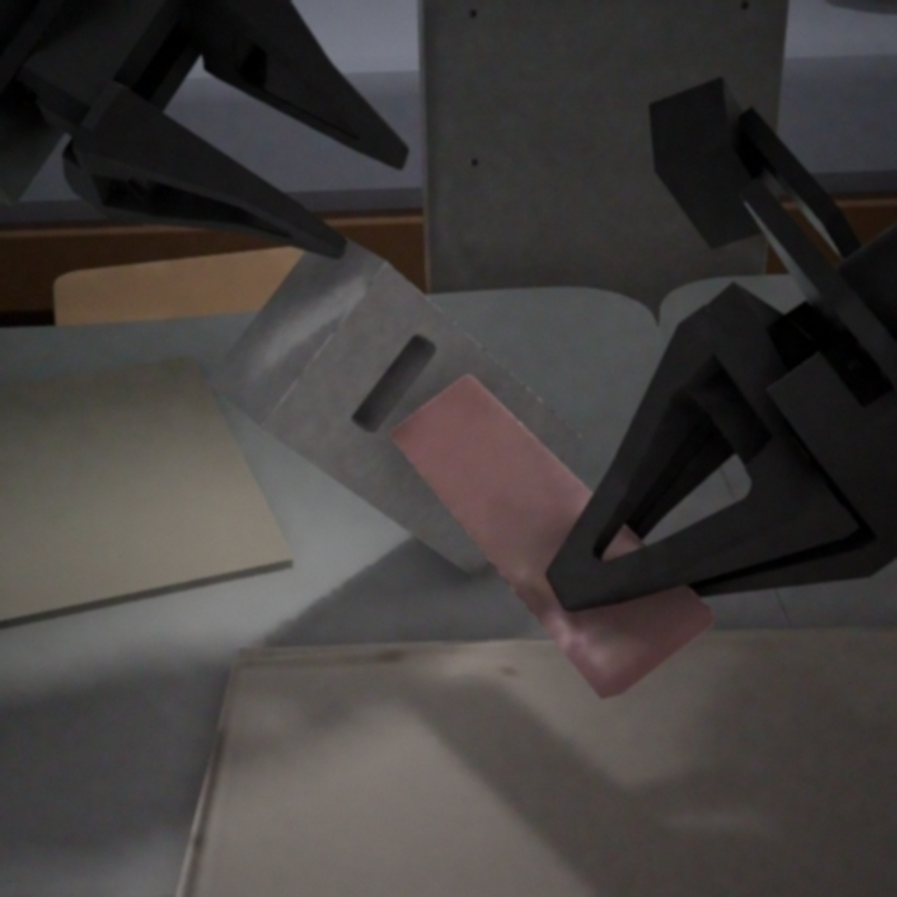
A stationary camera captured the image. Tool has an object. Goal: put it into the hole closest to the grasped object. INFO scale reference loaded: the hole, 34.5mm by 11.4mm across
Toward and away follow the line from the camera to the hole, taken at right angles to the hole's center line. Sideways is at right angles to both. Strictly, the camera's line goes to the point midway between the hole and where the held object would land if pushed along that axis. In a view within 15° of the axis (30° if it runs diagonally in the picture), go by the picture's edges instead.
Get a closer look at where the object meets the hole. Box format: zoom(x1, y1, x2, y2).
zoom(210, 180, 610, 580)
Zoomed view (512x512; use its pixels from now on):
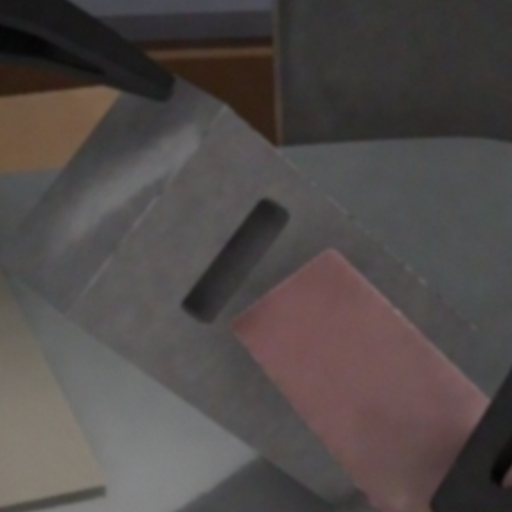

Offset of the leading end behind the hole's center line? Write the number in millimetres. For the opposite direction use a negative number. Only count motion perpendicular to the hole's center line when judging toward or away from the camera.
-0.7

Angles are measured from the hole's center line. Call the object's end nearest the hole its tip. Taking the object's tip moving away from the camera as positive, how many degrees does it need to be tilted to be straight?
6°

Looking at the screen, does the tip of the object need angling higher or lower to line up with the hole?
Lower

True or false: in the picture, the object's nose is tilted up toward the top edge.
True

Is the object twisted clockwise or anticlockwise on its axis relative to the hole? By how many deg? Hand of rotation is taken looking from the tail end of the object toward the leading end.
clockwise, 13 degrees

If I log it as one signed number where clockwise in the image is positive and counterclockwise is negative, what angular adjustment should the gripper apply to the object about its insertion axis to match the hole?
-13°
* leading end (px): [280, 288]
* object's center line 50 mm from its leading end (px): [397, 416]
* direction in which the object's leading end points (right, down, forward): [-0.51, -0.57, 0.65]
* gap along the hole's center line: 20.0 mm
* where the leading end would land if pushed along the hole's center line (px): [235, 257]
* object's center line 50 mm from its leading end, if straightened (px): [408, 375]
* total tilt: 12 degrees
